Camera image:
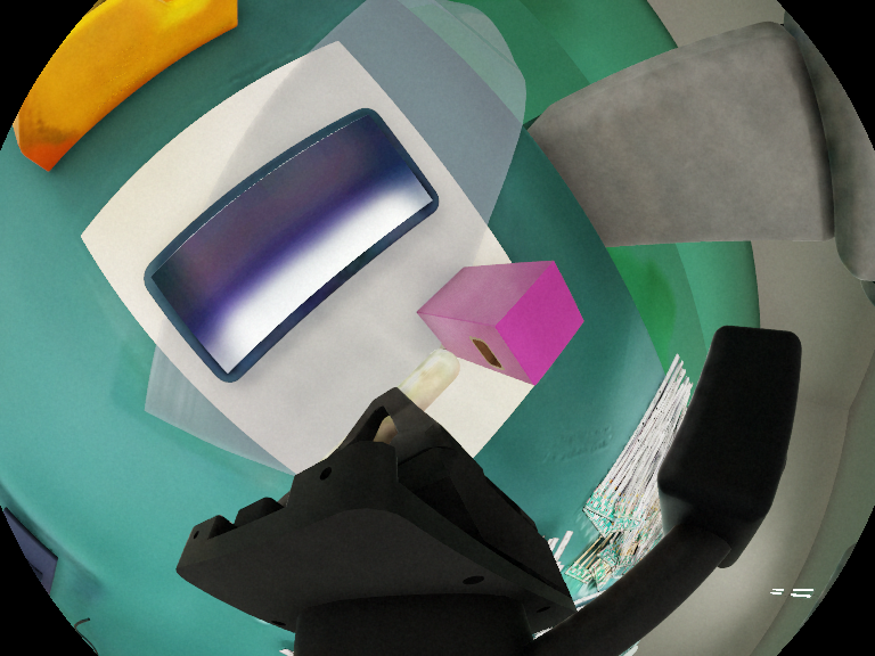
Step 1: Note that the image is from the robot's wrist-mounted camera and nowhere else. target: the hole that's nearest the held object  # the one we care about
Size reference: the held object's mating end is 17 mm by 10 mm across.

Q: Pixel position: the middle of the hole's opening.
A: [487, 353]
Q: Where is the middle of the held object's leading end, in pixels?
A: [453, 356]
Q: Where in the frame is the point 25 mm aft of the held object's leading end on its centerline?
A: [417, 391]
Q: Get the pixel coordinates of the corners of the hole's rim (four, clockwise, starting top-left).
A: [470, 338], [484, 342], [503, 368], [489, 363]
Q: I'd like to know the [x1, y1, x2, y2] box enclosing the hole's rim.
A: [470, 338, 503, 368]
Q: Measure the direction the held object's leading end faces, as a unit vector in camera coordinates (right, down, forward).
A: [0.68, -0.65, 0.32]
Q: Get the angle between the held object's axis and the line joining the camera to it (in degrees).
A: 72.7 deg
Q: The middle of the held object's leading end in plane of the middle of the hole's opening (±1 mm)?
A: no
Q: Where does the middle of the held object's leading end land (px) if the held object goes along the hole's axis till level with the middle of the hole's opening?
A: [470, 338]
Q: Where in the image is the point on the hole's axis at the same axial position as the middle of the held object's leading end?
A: [470, 372]
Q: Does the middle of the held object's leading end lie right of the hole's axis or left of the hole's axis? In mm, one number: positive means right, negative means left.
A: -11.5
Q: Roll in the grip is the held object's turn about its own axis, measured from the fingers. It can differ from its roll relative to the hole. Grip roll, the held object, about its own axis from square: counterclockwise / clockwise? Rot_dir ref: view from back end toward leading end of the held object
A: clockwise
